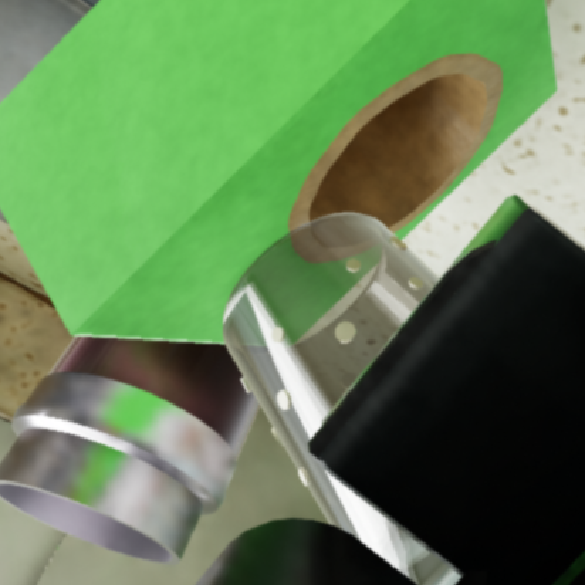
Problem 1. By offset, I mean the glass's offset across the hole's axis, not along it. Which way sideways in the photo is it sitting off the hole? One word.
left
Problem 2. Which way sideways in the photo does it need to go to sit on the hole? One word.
right
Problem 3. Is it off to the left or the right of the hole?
left
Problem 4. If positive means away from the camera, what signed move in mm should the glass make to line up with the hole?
-5.6 mm
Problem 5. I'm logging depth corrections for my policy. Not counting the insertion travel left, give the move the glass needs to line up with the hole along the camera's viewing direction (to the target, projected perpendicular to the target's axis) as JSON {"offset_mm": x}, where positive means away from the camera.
{"offset_mm": -5.6}
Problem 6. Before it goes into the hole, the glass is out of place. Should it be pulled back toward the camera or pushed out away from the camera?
Pulled back
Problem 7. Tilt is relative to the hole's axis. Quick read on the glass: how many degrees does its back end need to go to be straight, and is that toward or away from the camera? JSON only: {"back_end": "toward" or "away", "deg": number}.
{"back_end": "away", "deg": 9.6}
